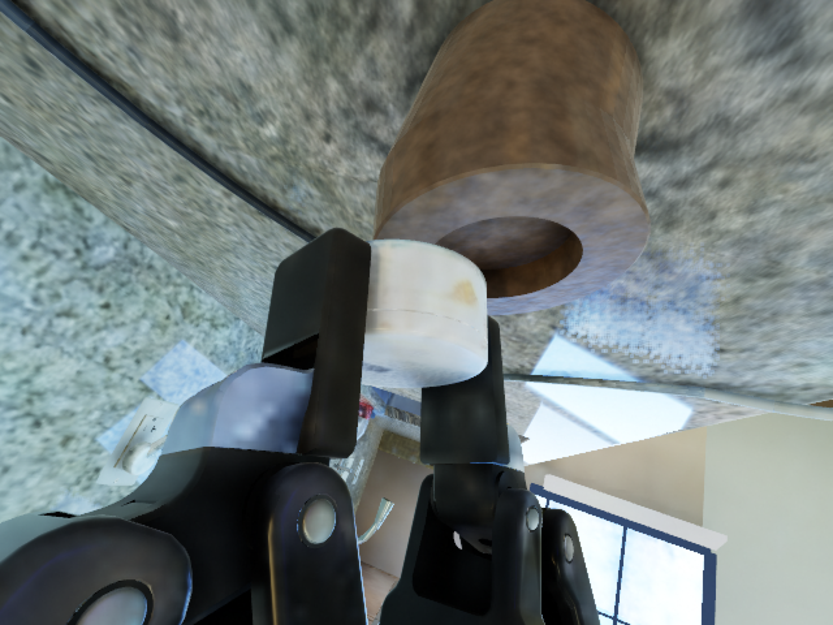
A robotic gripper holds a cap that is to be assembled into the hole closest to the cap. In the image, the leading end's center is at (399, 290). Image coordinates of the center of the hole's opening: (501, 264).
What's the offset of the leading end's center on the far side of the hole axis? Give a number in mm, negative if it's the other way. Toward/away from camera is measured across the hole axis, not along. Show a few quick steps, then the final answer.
Leading end at (399, 290), hole at (501, 264)
Gap along the axis ≈ 15.9 mm
Pushed straight in, it lands at (402, 234)
Its miss has a component of 32.9 px to the near side
Scale that way ≈ 2.04 px/mm
Offset = 32.9 / 2.04 = 16.1 mm
Final answer: -16.1
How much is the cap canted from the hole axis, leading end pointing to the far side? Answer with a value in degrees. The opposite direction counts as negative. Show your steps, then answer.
Leading end at (399, 290)
10 mm back along its center line: (397, 328)
If it were straight, that would be at (397, 328)
The difference has a component of 0.4 px to the near side
At about 1.73 px/mm, that's 0.4 / 1.73 = 0.2 mm
Its back end leans asin(0.2 / 10) = 1° that way, so its leading end points to the far side
Final answer: +1
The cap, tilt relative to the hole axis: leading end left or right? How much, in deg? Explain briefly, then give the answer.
Leading end at (399, 290)
10 mm back along its center line: (397, 328)
If it were straight, that would be at (397, 328)
The difference has a component of 0.2 px right
At about 4.33 px/mm, that's 0.2 / 4.33 = 0.0 mm
Its back end leans asin(0.0 / 10) = 0° that way
Final answer: 0°
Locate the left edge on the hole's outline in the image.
(425, 266)
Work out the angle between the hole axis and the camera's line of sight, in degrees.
59°
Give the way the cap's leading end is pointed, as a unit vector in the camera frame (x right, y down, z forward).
[0.03, -0.90, 0.43]
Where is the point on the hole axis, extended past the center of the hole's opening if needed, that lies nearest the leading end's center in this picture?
(504, 315)
